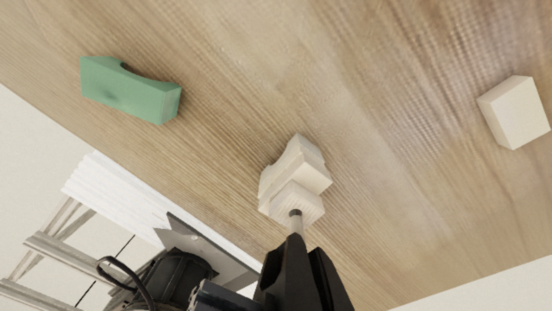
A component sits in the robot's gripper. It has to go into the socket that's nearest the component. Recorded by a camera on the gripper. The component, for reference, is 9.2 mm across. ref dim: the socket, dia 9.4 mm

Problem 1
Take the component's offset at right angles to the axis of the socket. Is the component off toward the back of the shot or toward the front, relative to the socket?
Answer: Toward the back

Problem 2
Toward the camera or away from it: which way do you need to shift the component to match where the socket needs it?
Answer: Toward
